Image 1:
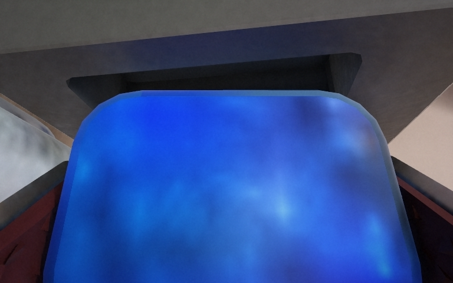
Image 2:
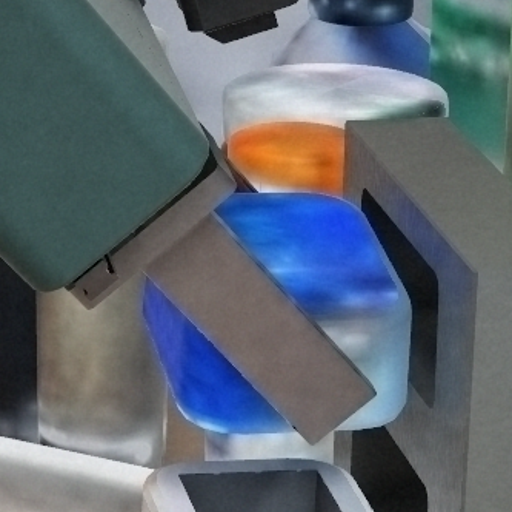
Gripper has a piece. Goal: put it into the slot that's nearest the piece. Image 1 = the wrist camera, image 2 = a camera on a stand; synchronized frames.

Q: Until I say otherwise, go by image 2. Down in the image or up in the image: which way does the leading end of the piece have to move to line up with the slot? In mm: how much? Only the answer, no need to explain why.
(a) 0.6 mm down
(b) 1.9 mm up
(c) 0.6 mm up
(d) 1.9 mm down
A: b

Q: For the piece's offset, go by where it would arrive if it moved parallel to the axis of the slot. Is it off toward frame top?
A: No

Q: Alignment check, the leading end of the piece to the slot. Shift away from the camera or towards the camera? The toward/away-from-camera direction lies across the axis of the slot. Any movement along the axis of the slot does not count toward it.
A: Away

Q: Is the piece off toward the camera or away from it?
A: toward

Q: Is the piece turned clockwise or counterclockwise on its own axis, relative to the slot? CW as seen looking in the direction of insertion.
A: Clockwise

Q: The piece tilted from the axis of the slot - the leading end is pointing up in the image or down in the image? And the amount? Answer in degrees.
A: Up, 1°
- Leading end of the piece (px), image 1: (228, 114)
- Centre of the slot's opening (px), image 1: (215, 102)
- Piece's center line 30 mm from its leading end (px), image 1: (231, 235)
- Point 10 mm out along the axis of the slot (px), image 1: (215, 137)
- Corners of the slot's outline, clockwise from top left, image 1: (56, 78), (371, 50), (336, 120), (119, 134)
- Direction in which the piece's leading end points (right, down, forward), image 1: [-0.01, -0.93, 0.38]
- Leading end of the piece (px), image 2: (385, 303)
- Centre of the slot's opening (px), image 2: (396, 294)
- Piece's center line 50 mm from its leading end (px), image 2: (162, 318)
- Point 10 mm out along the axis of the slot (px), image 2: (352, 296)
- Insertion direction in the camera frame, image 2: [0.97, -0.07, 0.21]
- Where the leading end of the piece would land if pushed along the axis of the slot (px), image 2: (399, 303)
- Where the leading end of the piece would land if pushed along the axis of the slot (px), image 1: (228, 102)

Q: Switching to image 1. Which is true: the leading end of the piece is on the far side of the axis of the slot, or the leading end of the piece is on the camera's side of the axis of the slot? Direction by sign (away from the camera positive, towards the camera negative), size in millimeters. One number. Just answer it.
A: +0.3
